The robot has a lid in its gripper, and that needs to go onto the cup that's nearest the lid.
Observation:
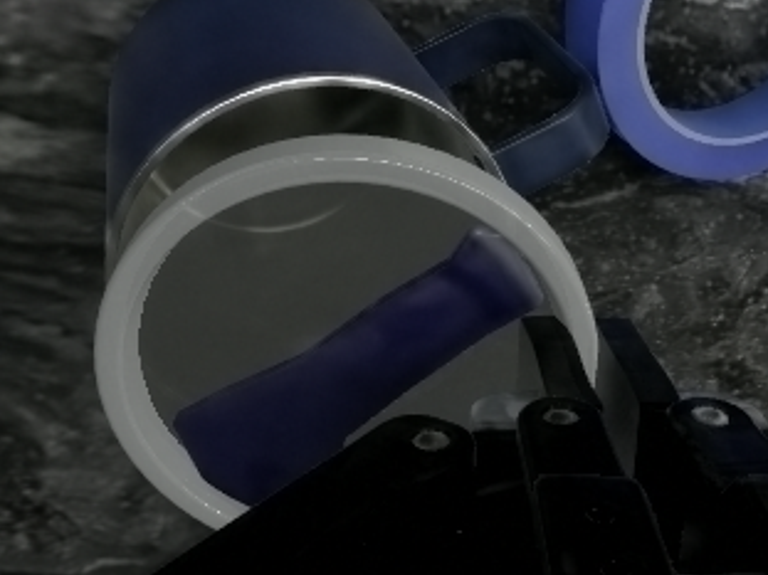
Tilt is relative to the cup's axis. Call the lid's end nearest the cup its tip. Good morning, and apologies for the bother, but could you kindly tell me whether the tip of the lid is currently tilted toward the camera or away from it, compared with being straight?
Away

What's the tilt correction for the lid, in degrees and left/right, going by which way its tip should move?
13° left

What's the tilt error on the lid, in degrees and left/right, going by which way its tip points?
13° right

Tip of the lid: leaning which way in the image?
Right

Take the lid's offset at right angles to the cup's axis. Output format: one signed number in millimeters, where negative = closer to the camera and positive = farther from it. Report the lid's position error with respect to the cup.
1.2

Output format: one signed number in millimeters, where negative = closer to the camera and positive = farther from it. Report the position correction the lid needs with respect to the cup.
-1.2
